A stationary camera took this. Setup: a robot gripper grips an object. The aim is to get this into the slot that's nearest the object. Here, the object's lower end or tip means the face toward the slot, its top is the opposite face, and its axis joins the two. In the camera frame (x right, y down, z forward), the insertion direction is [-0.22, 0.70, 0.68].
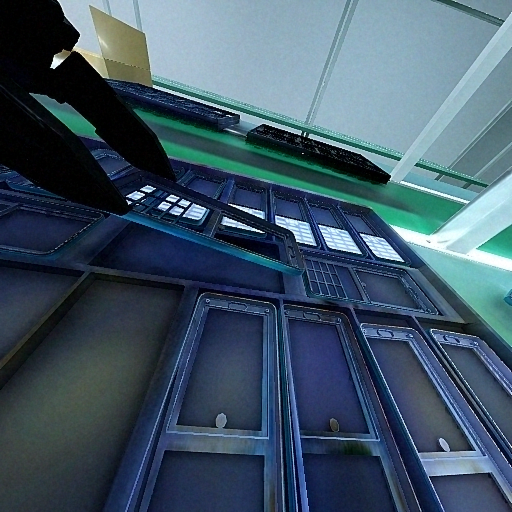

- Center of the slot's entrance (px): [203, 252]
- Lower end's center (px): [217, 226]
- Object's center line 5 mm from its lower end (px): [219, 221]
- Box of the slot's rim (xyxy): [84, 216, 285, 294]
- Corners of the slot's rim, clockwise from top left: [84, 264], [134, 216], [279, 244], [285, 294]
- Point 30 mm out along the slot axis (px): [204, 223]
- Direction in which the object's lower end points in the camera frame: [-0.40, 0.72, 0.57]
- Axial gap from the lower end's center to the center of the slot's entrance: 30.9 mm
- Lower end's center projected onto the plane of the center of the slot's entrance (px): [215, 256]

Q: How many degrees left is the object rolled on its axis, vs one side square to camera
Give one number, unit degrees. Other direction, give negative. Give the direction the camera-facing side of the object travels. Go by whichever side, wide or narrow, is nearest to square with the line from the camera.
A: +2

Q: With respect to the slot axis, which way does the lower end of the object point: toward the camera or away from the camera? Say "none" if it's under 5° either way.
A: none

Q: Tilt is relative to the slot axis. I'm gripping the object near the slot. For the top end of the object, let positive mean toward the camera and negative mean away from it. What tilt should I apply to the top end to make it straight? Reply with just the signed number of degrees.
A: 4

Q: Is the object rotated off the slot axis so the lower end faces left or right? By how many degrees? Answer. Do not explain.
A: Left, 12°

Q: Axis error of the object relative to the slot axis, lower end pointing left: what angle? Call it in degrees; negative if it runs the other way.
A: +12

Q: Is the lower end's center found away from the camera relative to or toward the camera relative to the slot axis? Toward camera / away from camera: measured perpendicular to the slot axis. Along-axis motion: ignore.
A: Toward

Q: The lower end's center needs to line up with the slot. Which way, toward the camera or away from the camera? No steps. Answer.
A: Away

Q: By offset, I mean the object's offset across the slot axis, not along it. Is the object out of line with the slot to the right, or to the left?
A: right

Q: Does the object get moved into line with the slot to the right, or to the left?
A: left

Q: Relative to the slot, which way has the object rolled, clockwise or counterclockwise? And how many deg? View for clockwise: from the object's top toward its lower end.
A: Clockwise, 1°

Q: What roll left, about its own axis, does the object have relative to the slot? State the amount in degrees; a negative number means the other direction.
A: +1
